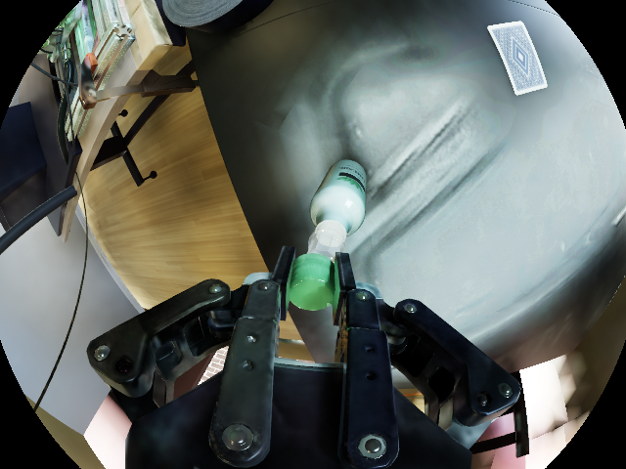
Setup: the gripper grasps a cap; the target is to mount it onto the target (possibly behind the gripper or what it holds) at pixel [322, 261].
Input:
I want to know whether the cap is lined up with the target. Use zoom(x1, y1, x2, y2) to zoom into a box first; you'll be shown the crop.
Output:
zoom(260, 220, 360, 320)
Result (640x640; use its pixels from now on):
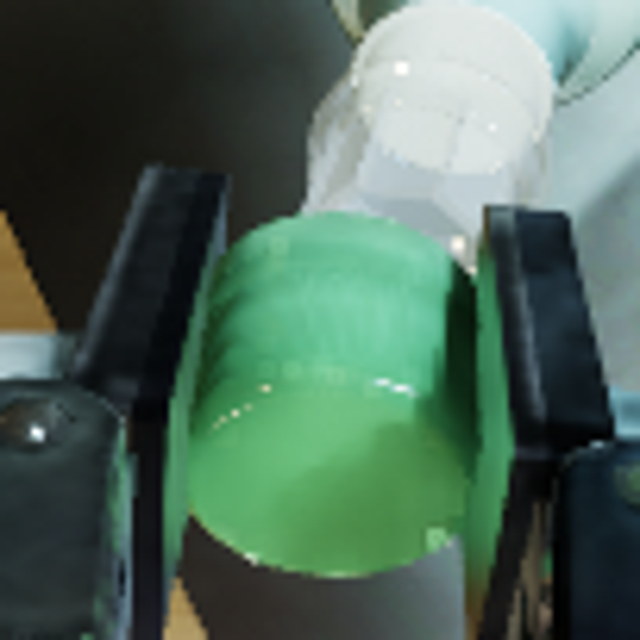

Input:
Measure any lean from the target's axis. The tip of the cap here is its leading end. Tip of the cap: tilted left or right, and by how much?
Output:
Left by 11°

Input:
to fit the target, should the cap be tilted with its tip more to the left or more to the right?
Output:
right

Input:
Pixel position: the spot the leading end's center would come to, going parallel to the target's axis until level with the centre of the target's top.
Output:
(367, 238)

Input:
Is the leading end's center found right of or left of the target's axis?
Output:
Left

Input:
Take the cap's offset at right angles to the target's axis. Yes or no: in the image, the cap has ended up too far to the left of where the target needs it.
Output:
Yes

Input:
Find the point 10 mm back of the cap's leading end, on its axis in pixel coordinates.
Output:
(334, 401)

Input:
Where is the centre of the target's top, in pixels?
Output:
(397, 266)

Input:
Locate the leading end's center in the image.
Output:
(339, 321)

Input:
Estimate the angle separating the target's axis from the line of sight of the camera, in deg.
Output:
41

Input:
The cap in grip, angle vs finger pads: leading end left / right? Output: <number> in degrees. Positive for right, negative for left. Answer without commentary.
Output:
-1

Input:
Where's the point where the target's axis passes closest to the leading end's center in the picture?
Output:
(371, 350)

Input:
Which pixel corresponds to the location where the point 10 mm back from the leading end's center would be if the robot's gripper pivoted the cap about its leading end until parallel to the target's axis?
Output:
(311, 399)

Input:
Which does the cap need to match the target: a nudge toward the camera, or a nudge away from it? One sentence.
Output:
It needs a nudge away from the camera.

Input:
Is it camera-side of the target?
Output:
Yes.
